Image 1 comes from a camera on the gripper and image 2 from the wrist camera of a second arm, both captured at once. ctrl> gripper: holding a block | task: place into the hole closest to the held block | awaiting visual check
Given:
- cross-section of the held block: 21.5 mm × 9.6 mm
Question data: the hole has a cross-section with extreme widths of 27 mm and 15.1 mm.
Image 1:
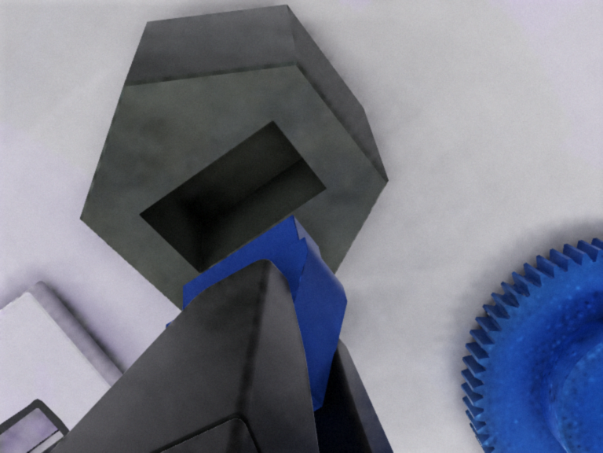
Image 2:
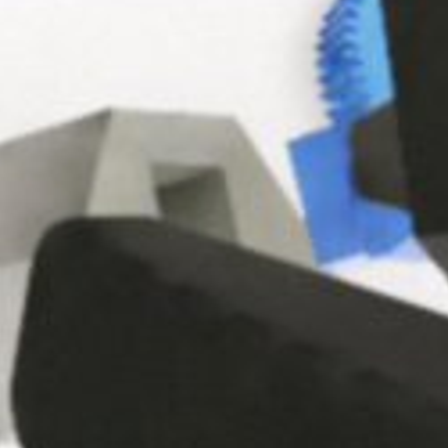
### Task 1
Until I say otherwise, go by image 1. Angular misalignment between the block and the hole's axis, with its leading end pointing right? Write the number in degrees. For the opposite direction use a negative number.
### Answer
-3

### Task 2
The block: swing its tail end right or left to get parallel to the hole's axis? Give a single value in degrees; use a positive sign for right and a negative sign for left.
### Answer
-3

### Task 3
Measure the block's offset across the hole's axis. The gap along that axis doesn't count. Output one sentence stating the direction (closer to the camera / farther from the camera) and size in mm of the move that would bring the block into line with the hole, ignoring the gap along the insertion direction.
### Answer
Move it 1.1 mm farther from the camera.

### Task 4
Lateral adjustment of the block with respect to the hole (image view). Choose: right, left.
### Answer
Left

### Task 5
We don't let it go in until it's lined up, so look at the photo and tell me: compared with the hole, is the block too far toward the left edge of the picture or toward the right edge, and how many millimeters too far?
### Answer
Toward the right edge, 2.5 mm

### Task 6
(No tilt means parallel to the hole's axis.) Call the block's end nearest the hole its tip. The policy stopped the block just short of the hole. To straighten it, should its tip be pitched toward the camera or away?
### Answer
Its tip should be pitched toward the camera.

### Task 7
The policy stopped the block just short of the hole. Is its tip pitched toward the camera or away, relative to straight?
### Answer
Its tip is pitched away from the camera.

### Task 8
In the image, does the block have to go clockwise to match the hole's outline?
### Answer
No.

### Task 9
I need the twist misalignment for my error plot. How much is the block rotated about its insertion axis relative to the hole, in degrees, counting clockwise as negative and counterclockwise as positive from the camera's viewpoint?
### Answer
-2°
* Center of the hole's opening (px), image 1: (234, 201)
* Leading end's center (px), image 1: (250, 266)
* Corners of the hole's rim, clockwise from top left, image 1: (138, 214), (272, 119), (329, 188), (199, 273)
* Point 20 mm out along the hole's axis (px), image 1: (232, 276)
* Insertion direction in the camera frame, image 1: [-0.07, -0.54, 0.84]
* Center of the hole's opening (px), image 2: (205, 252)
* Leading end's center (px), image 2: (318, 205)
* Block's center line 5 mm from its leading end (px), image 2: (349, 195)
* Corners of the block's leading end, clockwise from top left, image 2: (284, 141), (318, 145), (352, 270), (317, 267)
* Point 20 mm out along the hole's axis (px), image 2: (324, 222)
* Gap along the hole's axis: 19.1 mm
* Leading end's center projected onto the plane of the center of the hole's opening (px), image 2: (205, 234)
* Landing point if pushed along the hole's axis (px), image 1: (249, 195)

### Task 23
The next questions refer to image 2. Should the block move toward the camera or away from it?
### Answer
toward

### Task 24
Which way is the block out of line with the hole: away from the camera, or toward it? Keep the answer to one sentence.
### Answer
It is out of line away from the camera.
